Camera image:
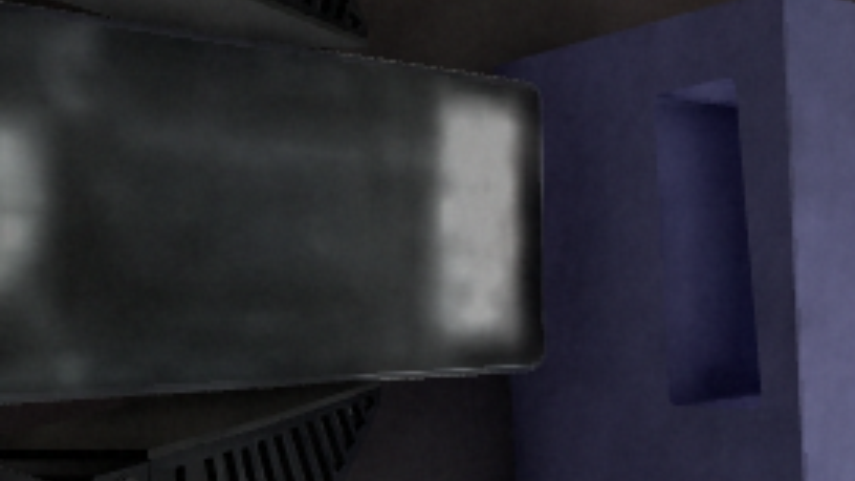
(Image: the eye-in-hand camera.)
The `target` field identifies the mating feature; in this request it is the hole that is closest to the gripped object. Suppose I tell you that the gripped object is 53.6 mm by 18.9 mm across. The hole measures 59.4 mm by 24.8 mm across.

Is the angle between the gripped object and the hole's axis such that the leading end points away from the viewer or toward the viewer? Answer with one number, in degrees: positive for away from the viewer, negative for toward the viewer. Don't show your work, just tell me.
0.1
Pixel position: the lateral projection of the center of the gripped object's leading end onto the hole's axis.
(635, 246)
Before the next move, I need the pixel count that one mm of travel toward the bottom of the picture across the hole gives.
5.4
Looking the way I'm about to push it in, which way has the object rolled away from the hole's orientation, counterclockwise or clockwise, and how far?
Clockwise, 4.5°.
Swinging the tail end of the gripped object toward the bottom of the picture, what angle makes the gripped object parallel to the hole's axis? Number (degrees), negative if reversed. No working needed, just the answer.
1.3
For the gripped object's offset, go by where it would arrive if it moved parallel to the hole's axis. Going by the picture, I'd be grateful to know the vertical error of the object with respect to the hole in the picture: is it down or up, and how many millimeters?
Up, 3.3 mm
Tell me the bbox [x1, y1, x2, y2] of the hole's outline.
[655, 82, 760, 408]
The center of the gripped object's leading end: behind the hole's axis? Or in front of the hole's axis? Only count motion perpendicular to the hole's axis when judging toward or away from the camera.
behind
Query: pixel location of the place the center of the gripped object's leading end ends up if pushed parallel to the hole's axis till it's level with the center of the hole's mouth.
(591, 228)
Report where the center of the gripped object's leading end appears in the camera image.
(520, 227)
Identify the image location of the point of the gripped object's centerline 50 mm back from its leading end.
(261, 215)
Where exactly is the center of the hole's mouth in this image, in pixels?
(706, 247)
